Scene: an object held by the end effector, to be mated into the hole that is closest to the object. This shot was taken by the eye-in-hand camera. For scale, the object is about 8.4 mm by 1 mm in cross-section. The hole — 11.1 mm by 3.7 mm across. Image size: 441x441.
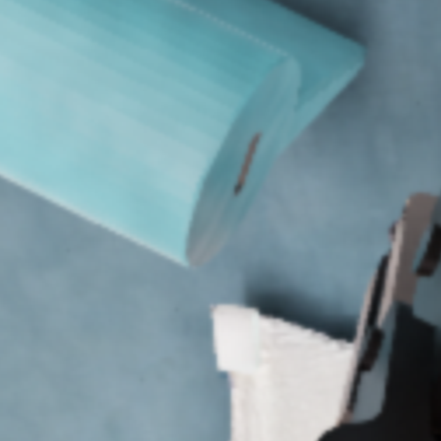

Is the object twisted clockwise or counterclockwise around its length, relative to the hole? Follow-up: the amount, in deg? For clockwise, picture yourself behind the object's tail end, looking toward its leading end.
Unclear from this view: probably between 4.0° counterclockwise and 37.0° counterclockwise. A closer look or another angle would help.
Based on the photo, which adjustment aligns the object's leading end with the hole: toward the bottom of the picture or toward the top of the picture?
down
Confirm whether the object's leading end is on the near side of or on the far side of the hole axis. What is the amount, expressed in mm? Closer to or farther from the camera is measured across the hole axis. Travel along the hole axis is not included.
Unclear from this view: probably between 0.0 mm and 11.0 mm to the far side. A closer look or another angle would help.
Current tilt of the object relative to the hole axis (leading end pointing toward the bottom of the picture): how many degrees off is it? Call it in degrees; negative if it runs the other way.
0.7
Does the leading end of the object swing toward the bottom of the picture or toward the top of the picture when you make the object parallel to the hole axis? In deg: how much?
up, 0.7°
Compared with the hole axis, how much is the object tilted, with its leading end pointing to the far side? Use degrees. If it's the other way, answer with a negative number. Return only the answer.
0.6
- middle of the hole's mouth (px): [247, 164]
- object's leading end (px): [390, 227]
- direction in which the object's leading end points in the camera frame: [-0.90, -0.43, 0.02]
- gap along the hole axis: 25.2 mm
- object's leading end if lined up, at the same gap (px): [386, 233]
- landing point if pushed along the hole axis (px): [257, 162]
